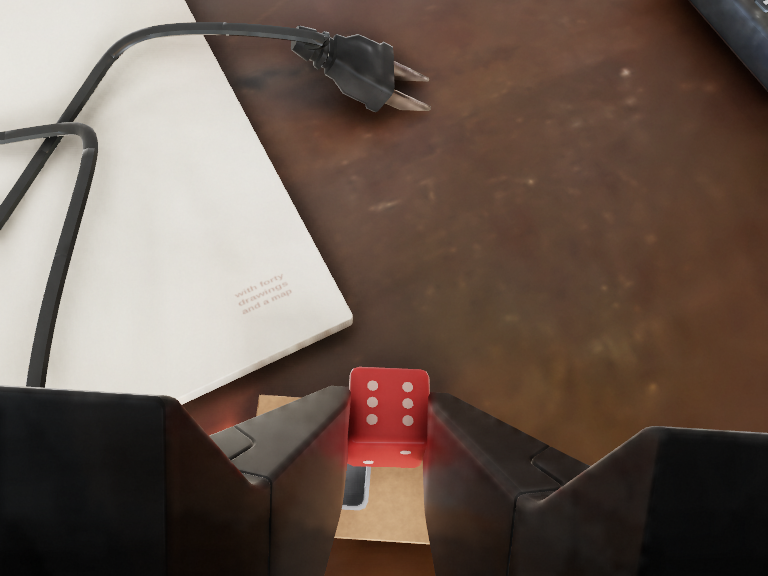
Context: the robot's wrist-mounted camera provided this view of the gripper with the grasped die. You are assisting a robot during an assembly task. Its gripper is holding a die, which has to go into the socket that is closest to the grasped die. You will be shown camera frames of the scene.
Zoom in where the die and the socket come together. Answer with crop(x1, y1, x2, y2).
crop(260, 306, 530, 576)
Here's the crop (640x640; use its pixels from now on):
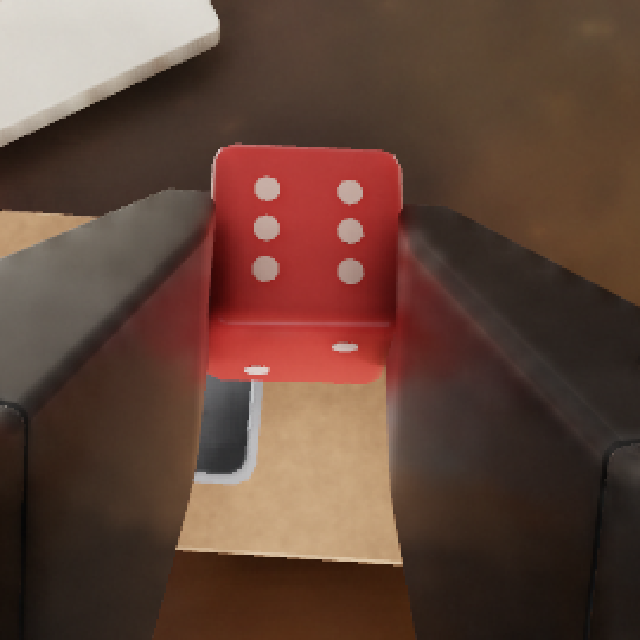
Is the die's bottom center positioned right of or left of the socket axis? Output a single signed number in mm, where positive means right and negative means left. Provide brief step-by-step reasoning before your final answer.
Bottom at (293, 298), socket at (166, 376)
Gap along the axis ≈ 24.8 mm
Pushed straight in, it lands at (277, 338)
Its miss has a component of 110.5 px right
Scale that way ≈ 10.51 px/mm
Offset = 110.5 / 10.51 = 10.5 mm
Answer: 10.5
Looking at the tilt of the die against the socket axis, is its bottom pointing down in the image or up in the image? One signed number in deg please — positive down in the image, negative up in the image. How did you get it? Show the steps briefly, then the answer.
Bottom at (293, 298)
10 mm back along its center line: (304, 251)
If it were straight, that would be at (302, 276)
The difference has a component of 26.1 px up in the image
At about 13.74 px/mm, that's 26.1 / 13.74 = 1.9 mm
Its tail end leans asin(1.9 / 10) = 11° that way, so its bottom points down in the image
Answer: 11
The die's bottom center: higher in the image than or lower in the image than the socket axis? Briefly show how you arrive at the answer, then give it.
Bottom at (293, 298), socket at (166, 376)
Gap along the axis ≈ 24.8 mm
Pushed straight in, it lands at (277, 338)
Its miss has a component of 38.8 px up in the image
Scale that way ≈ 10.85 px/mm
Offset = 38.8 / 10.85 = 3.6 mm
Answer: Higher
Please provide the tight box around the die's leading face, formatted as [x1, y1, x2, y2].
[201, 211, 383, 389]
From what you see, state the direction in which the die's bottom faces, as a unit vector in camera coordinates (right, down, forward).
[-0.07, 0.55, 0.83]
